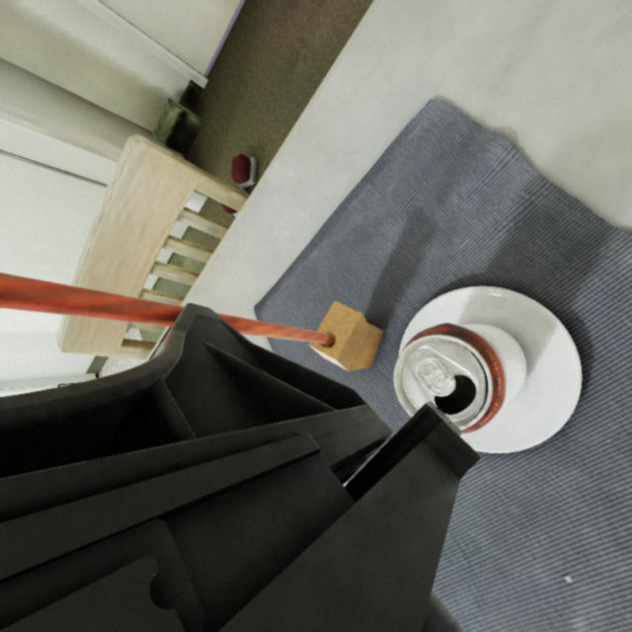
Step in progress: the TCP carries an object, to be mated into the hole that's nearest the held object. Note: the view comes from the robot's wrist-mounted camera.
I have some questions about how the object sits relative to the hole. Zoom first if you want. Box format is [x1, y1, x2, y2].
[260, 300, 360, 400]
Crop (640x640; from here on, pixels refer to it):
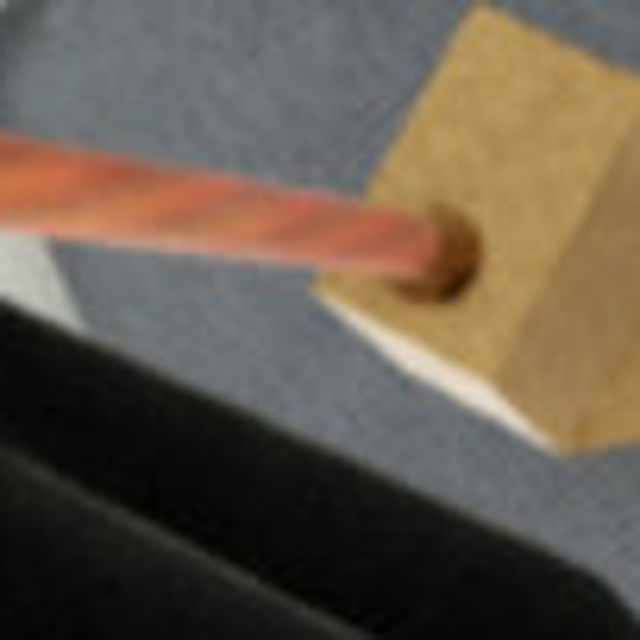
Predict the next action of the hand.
Swing the object's rear end 8.2 deg right and 11.3 deg up in the image, pivoting on its leading end. Move the object 2.9 mm up in the image. Then slide it straight in.
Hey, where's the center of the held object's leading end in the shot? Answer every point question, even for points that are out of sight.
(408, 243)
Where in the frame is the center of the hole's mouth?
(430, 254)
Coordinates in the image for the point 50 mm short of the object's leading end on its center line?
(226, 216)
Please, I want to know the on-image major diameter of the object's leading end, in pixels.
67 px
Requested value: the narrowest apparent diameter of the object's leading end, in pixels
61 px
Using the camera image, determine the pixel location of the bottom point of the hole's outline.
(431, 306)
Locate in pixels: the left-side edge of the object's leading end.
(378, 246)
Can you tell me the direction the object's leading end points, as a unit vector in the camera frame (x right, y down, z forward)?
[0.40, 0.12, 0.91]
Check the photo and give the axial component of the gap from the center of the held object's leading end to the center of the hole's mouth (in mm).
15.8 mm
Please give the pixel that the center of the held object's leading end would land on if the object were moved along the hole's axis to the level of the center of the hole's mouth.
(438, 275)
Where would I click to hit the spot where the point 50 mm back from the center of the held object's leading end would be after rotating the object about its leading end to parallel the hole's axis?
(288, 114)
